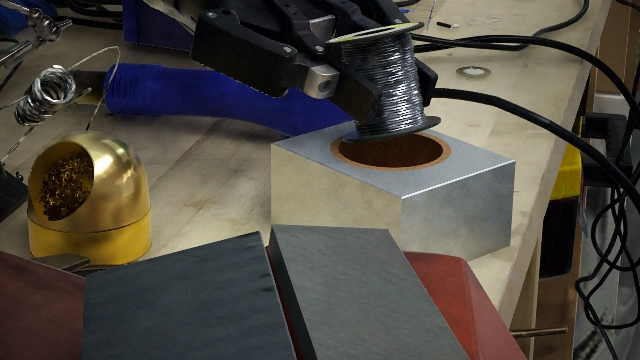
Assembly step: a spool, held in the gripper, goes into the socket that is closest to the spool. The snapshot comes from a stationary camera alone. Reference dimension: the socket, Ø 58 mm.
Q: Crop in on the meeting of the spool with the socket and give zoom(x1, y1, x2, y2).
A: zoom(260, 20, 490, 250)
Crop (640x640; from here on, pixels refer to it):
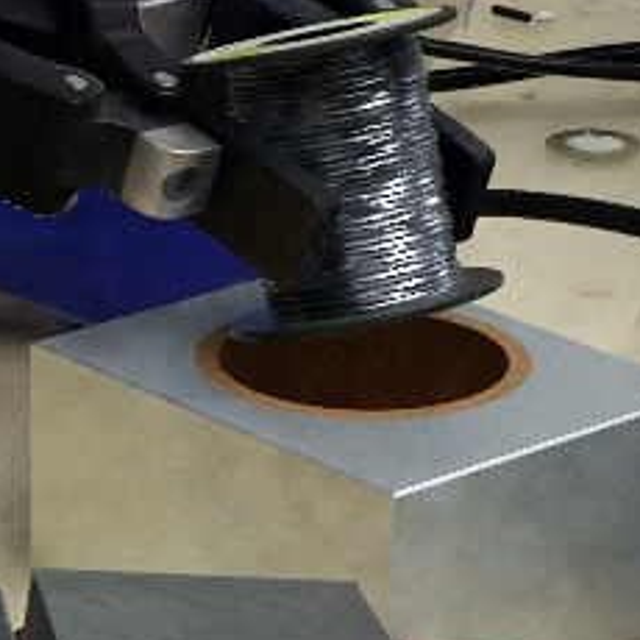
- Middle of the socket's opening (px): (363, 358)
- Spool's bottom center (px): (367, 308)
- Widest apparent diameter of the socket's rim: 291 px
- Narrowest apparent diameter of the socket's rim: 101 px
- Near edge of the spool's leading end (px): (360, 330)
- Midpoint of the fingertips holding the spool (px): (400, 227)
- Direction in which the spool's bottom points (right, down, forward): [0.20, 0.97, 0.16]
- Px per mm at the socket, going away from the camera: 1.7
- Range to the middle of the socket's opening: 78.9 cm
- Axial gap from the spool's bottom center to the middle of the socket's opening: 11 mm
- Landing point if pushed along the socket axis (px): (366, 359)

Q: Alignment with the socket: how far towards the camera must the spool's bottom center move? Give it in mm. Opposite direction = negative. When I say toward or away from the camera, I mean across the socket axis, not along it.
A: -1

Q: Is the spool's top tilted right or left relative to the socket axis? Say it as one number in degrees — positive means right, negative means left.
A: -13

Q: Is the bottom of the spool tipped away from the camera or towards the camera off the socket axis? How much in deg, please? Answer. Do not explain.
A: Towards, 11°

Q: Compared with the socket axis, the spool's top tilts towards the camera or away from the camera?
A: Away
